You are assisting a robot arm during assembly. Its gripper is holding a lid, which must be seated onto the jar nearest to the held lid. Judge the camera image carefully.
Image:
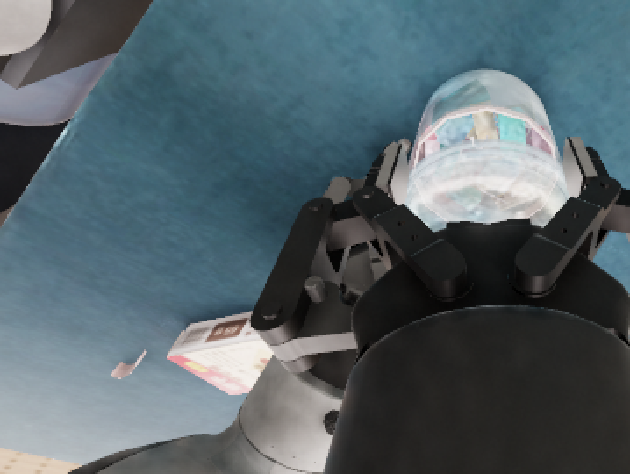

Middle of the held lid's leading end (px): (487, 205)
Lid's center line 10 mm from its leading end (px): (488, 218)
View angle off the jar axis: 34.1°
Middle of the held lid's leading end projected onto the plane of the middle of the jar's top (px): (487, 182)

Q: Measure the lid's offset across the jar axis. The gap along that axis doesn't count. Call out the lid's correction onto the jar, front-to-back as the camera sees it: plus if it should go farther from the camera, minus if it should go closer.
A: -4 mm

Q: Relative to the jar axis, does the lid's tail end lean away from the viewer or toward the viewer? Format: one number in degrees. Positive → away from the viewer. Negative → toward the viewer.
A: +11.7

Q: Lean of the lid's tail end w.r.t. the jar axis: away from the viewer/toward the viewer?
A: Away
